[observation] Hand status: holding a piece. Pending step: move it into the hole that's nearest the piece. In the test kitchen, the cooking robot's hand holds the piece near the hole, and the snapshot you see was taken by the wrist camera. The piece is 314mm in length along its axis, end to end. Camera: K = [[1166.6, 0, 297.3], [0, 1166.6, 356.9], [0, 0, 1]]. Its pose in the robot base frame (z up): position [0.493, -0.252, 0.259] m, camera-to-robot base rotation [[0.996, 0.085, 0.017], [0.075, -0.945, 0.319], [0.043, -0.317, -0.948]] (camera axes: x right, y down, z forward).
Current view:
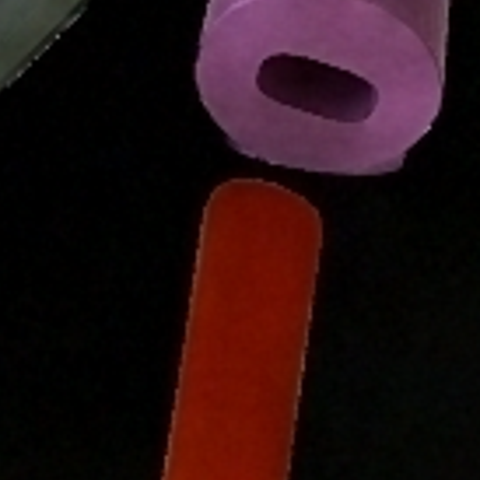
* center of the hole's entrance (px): [317, 89]
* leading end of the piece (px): [267, 191]
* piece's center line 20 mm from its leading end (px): [250, 309]
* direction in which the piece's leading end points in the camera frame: [0.10, -0.85, 0.52]
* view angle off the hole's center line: 45°
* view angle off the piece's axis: 51°
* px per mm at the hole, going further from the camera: 5.2
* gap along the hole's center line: 14.3 mm
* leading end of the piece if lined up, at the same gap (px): [305, 164]
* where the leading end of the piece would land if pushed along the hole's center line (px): [280, 117]
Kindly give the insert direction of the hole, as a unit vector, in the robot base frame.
[0.06, 0.97, -0.24]
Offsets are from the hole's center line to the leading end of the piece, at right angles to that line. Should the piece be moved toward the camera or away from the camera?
toward the camera
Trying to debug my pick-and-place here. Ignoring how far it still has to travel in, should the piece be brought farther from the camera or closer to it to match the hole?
Closer
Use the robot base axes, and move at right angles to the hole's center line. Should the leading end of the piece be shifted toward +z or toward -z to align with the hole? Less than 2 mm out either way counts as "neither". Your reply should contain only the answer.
+z
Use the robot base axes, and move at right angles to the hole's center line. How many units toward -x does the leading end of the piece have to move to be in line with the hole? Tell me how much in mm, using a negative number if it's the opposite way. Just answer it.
-4.9
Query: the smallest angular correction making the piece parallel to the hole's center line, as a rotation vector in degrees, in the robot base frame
[-1, 0, -1]
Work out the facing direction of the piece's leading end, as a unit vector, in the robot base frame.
[0.04, 0.97, -0.22]
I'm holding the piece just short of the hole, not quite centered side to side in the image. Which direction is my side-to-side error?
Leftward.
